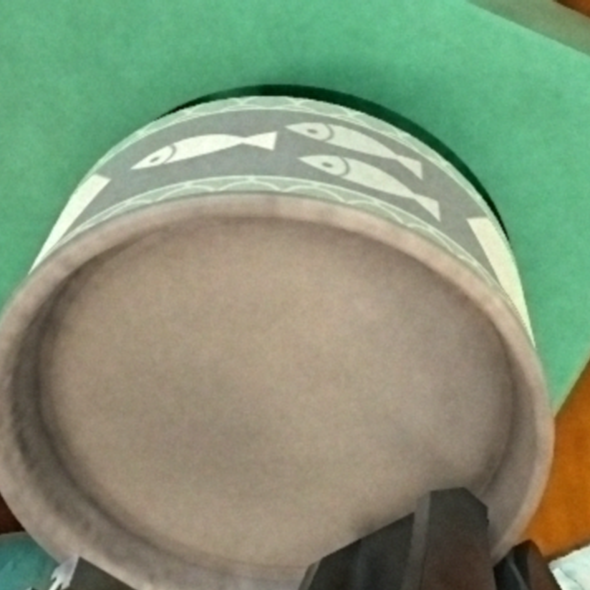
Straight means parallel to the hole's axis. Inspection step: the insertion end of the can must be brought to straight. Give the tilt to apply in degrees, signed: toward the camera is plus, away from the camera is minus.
4°

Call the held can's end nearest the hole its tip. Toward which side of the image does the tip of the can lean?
Left

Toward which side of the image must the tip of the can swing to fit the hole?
Right

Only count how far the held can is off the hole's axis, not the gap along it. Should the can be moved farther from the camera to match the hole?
Yes

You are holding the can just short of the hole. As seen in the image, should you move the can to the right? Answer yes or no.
Yes

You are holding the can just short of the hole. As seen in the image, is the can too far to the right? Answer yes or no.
No

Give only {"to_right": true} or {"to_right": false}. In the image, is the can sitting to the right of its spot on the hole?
{"to_right": false}
